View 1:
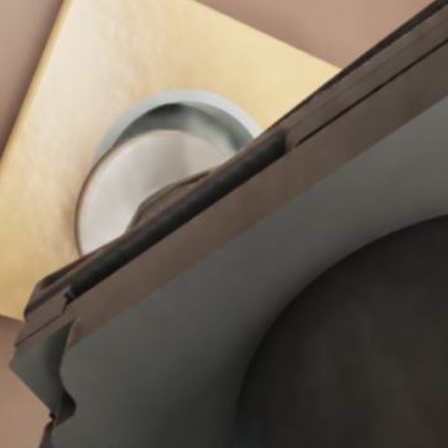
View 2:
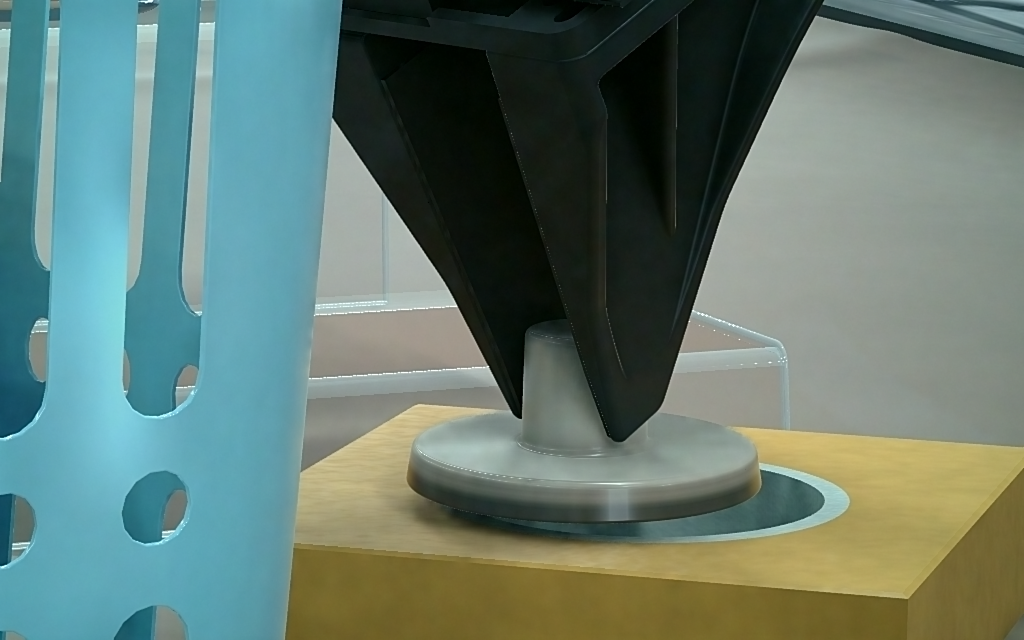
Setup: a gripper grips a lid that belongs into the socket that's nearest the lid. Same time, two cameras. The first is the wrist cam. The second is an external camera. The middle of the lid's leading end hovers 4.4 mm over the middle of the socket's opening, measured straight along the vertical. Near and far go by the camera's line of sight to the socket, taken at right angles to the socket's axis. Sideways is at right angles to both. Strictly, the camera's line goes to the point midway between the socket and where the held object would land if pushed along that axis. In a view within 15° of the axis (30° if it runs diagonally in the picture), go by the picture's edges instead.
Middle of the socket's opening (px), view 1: (188, 191)
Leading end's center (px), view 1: (164, 219)
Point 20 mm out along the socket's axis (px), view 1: (212, 198)
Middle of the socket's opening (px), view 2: (641, 495)
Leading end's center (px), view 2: (583, 481)
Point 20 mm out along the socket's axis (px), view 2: (643, 383)
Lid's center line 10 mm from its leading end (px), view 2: (584, 425)
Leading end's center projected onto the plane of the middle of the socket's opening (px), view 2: (583, 506)
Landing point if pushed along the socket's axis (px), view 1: (159, 217)

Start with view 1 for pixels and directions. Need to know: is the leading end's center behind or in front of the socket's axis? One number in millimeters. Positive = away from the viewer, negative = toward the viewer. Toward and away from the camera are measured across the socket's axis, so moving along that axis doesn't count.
-7.1

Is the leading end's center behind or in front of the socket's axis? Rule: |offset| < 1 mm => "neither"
In front

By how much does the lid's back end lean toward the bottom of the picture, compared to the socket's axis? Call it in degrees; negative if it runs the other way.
1

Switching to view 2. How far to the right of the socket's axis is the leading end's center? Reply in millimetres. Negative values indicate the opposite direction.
-10.0
